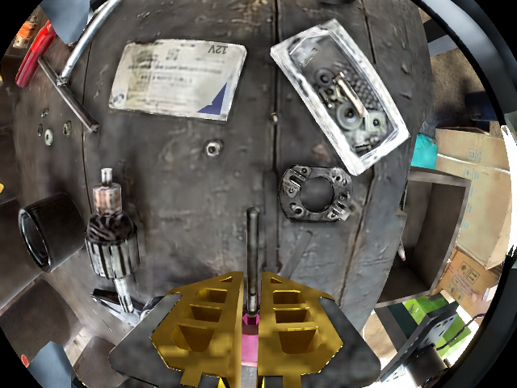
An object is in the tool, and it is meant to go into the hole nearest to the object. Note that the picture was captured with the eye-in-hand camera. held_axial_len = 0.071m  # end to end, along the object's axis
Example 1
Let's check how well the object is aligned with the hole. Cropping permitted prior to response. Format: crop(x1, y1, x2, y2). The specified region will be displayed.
crop(190, 240, 290, 340)
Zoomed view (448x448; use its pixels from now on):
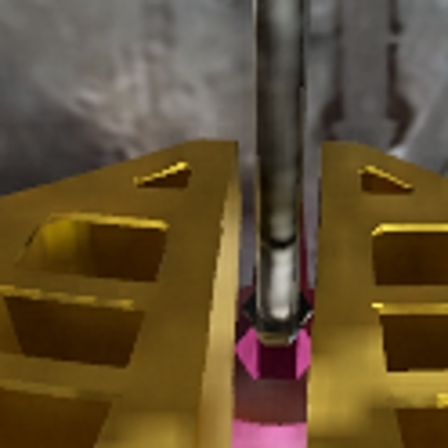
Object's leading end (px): (277, 324)
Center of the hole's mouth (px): (276, 349)
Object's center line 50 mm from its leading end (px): (279, 52)
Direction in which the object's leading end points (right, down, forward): [-0.03, 0.89, 0.45]
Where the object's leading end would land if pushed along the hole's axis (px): (276, 348)
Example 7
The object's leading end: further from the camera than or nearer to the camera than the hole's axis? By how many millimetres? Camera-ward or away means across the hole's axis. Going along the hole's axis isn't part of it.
Further, 0.3 mm
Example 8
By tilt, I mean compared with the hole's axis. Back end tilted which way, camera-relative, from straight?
Toward the camera.
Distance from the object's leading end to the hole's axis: 0.3 mm
